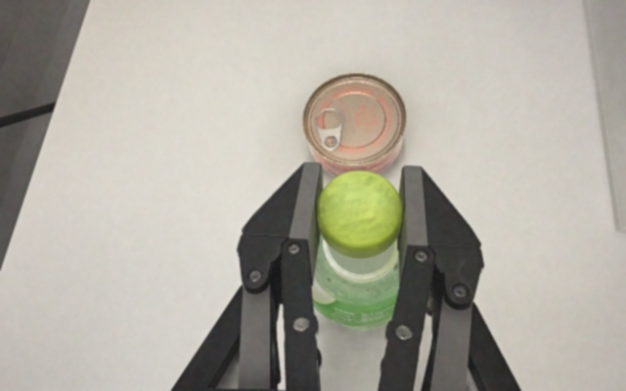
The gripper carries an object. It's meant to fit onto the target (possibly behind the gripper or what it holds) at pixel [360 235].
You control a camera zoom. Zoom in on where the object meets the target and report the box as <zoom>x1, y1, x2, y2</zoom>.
<zoom>270, 140, 460, 330</zoom>
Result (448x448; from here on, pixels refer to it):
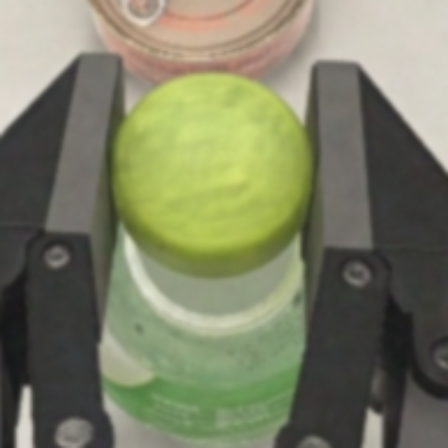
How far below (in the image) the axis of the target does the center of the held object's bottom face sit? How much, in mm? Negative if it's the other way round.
-6
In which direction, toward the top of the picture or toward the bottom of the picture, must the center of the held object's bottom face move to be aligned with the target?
Down
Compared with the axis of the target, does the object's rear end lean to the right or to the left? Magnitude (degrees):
0 deg
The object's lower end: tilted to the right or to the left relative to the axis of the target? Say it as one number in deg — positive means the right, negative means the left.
0
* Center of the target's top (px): [214, 225]
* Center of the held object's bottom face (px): [211, 184]
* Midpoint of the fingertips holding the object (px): [214, 118]
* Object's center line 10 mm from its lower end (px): [210, 162]
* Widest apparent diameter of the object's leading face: 197 px
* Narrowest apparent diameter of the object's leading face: 183 px
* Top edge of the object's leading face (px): [208, 96]
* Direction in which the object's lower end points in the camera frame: [0.11, 0.39, 0.91]
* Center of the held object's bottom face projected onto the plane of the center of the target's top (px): [211, 188]
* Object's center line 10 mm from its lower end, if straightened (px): [210, 167]
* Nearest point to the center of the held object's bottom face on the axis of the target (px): [214, 222]
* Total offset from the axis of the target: 6 mm
